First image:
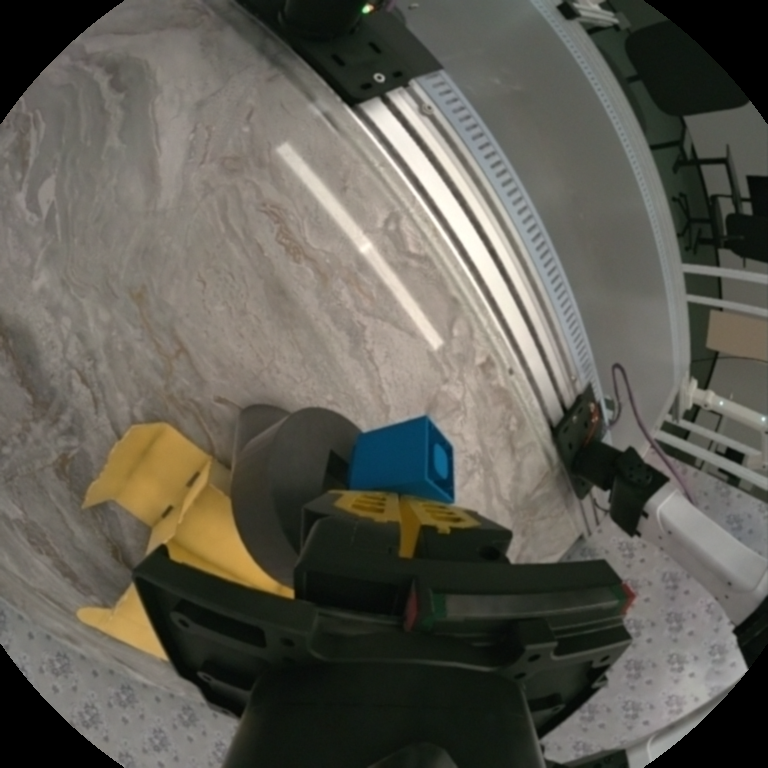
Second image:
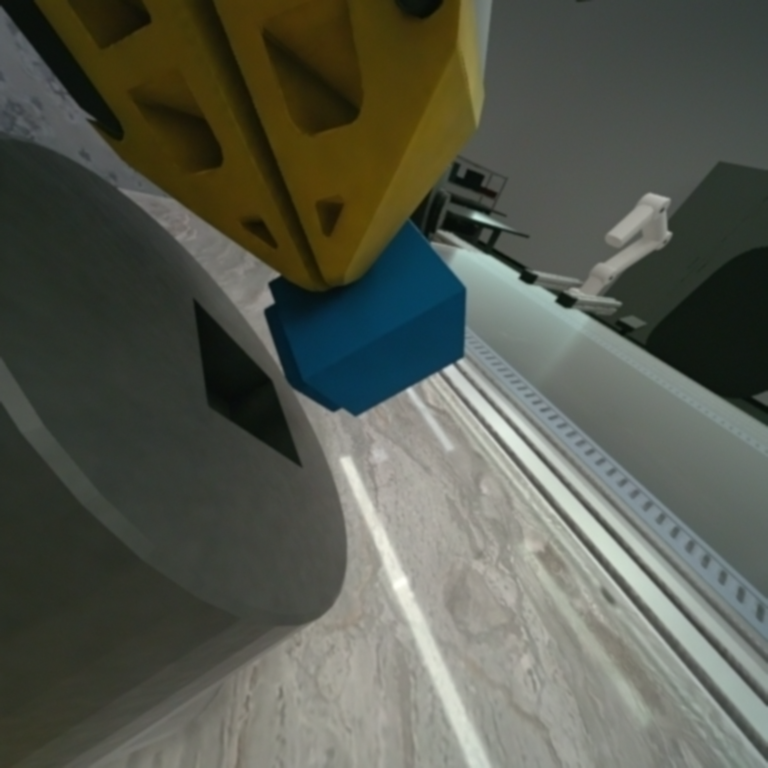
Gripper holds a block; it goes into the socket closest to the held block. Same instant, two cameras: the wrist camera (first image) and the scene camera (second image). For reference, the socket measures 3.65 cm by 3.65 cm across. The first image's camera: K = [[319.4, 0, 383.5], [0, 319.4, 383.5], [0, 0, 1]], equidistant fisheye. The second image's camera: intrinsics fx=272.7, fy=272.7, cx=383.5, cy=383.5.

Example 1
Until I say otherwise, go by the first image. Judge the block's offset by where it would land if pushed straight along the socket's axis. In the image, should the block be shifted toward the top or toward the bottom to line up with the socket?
Toward the bottom
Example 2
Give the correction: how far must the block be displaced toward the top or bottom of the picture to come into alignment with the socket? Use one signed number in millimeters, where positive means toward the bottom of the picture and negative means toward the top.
+5 mm
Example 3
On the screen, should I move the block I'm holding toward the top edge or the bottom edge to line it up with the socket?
bottom
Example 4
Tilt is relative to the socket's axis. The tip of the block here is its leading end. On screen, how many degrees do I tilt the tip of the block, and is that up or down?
10°, down
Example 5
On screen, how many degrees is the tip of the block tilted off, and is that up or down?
10°, up
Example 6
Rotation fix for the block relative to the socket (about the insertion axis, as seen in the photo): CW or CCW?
CW
